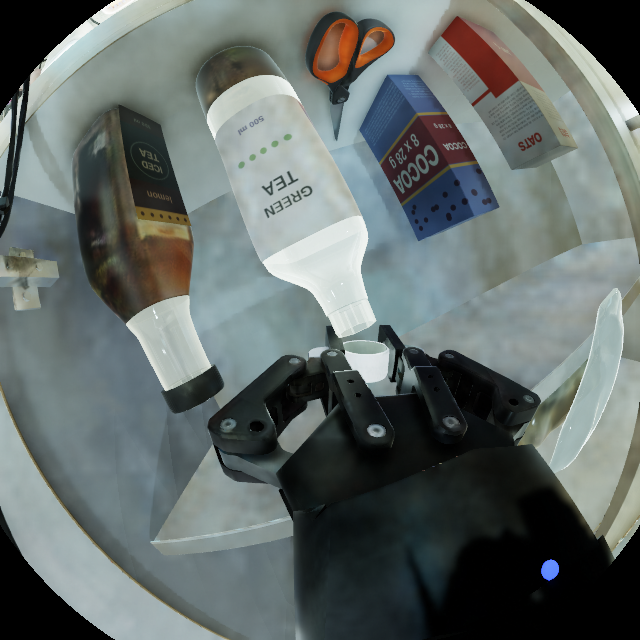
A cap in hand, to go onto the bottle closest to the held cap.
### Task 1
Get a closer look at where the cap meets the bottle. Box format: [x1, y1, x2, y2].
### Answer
[320, 280, 420, 380]
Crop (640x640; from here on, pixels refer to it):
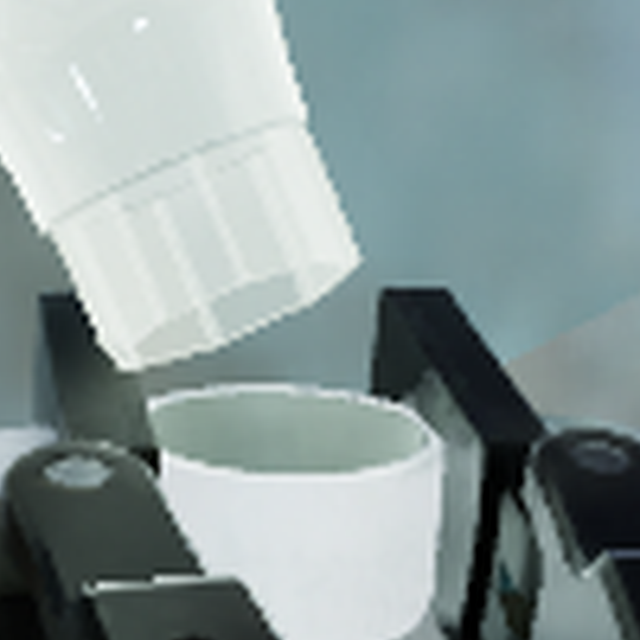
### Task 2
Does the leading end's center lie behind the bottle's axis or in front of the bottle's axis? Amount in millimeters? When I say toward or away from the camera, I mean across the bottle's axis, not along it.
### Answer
Can't tell exactly from this view: somewhere between 9.0 mm in front and 5.0 mm behind. I'd look again from closer, or from another side.
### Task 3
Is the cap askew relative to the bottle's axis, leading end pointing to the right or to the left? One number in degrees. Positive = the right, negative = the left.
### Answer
24
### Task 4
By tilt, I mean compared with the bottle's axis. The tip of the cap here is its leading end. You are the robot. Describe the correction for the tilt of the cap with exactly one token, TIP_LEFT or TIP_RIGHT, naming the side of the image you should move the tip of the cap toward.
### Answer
TIP_LEFT
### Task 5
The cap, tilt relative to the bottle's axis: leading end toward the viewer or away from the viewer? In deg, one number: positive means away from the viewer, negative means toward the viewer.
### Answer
-3
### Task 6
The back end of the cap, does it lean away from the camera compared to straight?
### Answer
Yes
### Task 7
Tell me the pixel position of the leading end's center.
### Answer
[281, 429]
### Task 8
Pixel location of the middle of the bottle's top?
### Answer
[232, 310]
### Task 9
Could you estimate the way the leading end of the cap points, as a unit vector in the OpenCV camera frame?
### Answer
[0.00, -0.98, -0.19]
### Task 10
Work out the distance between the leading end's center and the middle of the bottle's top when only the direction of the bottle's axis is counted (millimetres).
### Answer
12.0
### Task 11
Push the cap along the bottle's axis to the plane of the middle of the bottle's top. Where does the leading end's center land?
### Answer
[232, 311]
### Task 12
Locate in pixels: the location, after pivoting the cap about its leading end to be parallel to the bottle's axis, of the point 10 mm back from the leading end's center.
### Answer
[320, 524]
